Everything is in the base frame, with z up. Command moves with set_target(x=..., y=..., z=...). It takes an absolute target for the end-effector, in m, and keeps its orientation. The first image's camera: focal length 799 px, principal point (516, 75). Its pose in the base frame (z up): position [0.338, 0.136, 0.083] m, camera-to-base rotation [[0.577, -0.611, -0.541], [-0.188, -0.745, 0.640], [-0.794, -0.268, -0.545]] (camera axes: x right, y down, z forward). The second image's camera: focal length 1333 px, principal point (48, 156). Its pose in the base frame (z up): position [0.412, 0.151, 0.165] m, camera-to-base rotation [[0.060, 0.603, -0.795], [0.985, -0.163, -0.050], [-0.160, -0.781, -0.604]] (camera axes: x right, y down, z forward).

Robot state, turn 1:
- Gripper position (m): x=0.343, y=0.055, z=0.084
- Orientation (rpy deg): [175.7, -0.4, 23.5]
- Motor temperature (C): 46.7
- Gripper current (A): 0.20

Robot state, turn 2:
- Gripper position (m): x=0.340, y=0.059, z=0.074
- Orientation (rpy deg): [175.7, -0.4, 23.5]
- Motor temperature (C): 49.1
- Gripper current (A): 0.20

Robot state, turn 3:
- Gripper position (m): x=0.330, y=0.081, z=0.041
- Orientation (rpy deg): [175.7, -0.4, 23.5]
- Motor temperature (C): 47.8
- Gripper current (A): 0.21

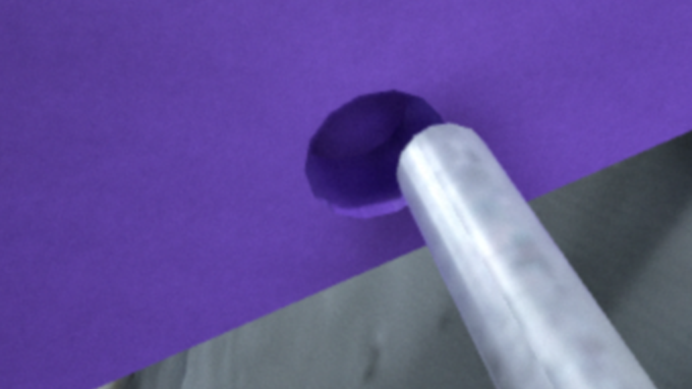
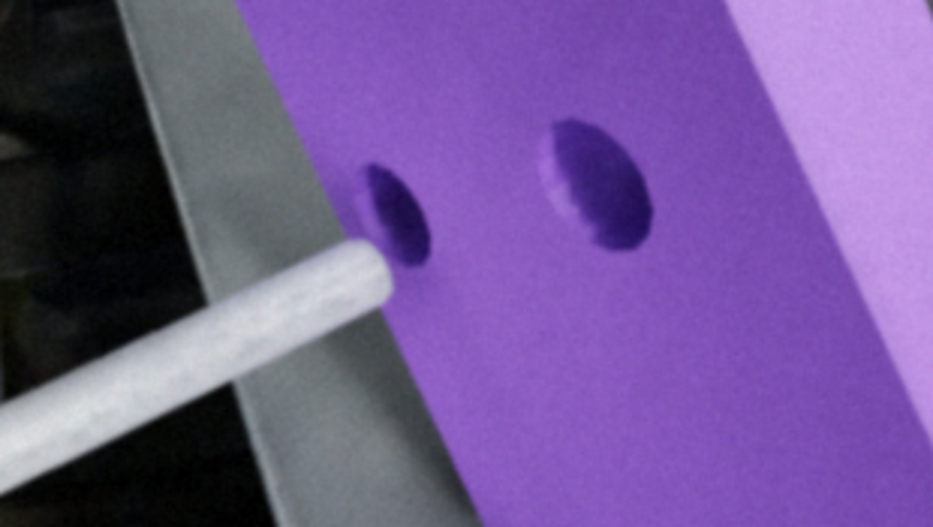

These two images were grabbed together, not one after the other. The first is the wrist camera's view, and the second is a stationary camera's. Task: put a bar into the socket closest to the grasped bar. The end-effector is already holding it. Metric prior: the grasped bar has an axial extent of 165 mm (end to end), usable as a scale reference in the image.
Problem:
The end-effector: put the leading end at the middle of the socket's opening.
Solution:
set_target(x=0.324, y=0.085, z=0.044)

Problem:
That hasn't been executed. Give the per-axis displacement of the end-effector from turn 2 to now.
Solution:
x=-0.010, y=0.022, z=-0.033

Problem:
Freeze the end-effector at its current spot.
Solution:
set_target(x=0.330, y=0.081, z=0.041)
